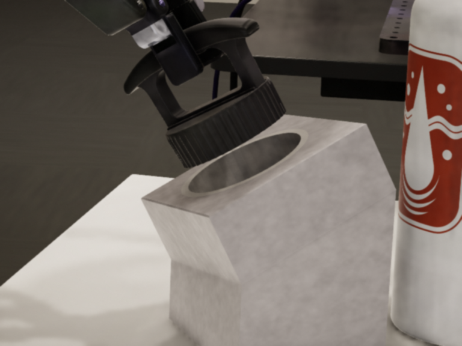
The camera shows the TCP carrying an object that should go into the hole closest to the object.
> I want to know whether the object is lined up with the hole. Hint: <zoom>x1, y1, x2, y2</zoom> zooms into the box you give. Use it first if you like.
<zoom>170, 70, 370, 270</zoom>
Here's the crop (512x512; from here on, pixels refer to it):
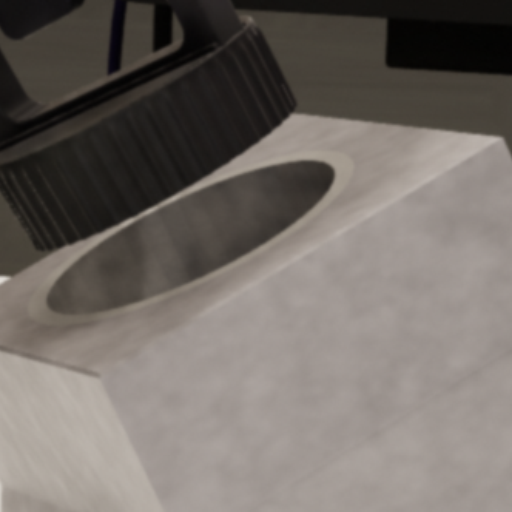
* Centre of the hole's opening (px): (190, 236)
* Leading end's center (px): (166, 175)
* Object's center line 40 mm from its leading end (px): (79, 22)
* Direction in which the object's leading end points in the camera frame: [0.49, 0.86, 0.15]
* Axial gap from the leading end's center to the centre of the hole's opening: 15.3 mm
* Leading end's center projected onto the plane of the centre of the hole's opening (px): (194, 234)
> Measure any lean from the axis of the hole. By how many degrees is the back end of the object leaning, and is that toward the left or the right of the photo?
4°, toward the left.
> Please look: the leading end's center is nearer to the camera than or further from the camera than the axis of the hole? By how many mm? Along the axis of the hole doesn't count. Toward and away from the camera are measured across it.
Nearer, 0.6 mm
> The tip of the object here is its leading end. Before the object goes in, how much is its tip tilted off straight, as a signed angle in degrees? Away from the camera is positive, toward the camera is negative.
-6°
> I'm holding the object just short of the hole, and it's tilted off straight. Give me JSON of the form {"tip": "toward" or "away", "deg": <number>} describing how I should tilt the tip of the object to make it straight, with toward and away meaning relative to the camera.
{"tip": "away", "deg": 6}
